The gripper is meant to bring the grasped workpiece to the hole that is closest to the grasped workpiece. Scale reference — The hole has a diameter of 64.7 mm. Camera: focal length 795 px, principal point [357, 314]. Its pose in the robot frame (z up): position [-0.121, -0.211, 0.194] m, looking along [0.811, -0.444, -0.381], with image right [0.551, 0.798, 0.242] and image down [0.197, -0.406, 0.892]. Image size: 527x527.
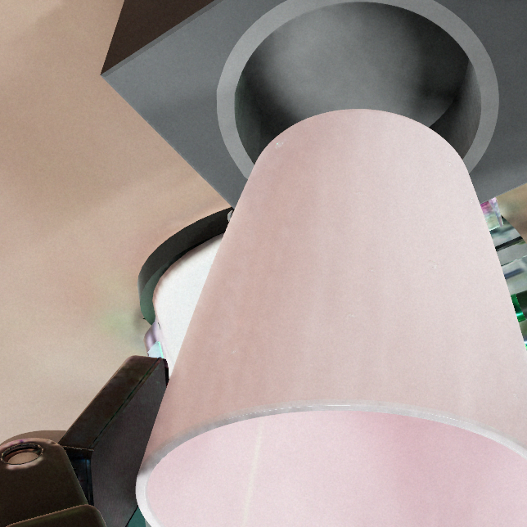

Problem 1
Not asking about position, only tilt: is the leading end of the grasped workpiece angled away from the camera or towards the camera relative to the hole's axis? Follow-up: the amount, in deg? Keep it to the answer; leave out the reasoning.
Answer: Towards, 2°
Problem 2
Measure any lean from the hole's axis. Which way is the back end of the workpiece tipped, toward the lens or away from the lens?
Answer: Away from the lens
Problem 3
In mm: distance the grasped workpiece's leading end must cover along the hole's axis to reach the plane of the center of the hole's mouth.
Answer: 24.9 mm
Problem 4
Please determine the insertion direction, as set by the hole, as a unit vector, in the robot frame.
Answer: [0.36, 0.00, -0.93]
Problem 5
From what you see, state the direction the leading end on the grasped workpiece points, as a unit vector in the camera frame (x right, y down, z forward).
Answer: [0.03, -0.78, 0.62]
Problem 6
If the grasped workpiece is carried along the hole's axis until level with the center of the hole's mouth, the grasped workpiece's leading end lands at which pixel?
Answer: [357, 132]
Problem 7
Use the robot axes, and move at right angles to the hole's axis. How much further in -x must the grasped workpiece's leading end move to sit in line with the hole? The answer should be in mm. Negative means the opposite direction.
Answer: 3.3
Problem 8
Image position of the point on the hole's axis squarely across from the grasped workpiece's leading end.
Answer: [360, 180]
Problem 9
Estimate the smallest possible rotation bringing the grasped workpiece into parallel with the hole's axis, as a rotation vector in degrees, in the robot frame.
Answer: [-3, 0, -1]
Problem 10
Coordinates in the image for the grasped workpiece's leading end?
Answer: [360, 194]
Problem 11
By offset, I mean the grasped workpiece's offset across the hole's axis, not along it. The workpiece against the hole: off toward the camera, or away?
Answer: away
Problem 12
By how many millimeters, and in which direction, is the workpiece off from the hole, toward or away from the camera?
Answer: 4.4 mm away from the camera
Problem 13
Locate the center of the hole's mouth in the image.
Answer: [357, 118]
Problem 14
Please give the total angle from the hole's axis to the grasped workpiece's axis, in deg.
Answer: 4°
